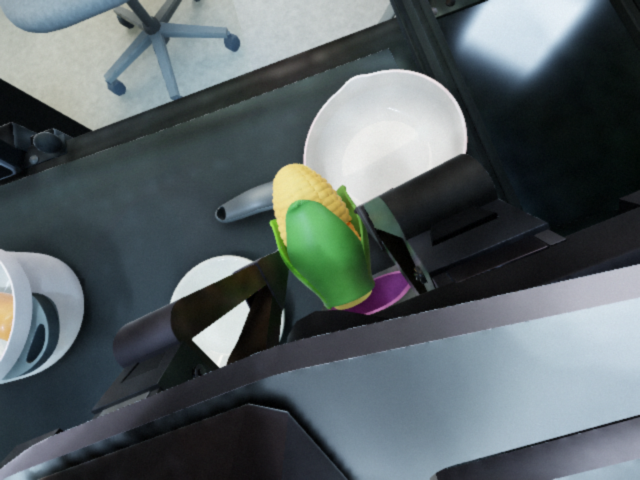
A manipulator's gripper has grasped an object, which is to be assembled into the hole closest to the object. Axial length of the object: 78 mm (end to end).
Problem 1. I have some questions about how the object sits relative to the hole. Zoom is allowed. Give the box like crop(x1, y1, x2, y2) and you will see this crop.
crop(230, 170, 500, 440)
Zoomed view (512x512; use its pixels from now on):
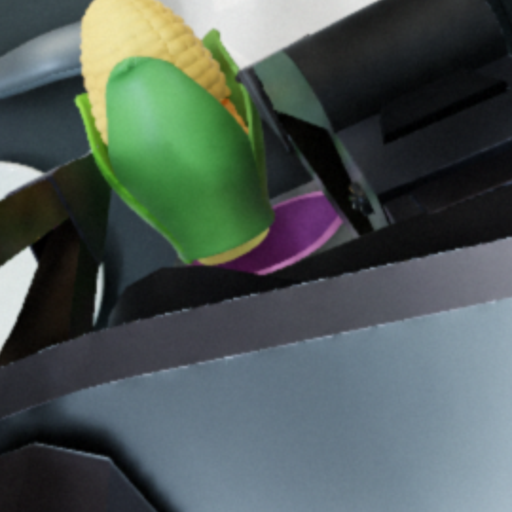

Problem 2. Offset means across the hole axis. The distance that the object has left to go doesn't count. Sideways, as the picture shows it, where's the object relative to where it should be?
Too far left

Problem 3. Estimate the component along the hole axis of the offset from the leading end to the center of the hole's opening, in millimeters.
3.0 mm

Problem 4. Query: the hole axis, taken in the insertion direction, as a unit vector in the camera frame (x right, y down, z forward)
[0.45, 0.89, 0.07]

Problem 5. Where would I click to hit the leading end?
[233, 243]

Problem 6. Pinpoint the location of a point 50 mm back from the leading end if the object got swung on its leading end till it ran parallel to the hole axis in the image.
[153, 86]

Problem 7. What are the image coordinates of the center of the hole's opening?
[267, 234]

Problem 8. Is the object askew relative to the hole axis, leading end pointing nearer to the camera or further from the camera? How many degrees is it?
further, 3°

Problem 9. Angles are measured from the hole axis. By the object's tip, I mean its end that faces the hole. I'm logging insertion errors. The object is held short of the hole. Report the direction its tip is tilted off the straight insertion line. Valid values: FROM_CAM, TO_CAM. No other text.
FROM_CAM

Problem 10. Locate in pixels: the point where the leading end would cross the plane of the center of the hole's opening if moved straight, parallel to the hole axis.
[238, 252]

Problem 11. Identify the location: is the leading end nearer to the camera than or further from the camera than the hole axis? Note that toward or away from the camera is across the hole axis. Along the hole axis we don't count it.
nearer

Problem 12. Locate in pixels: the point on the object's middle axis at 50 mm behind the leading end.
[154, 85]
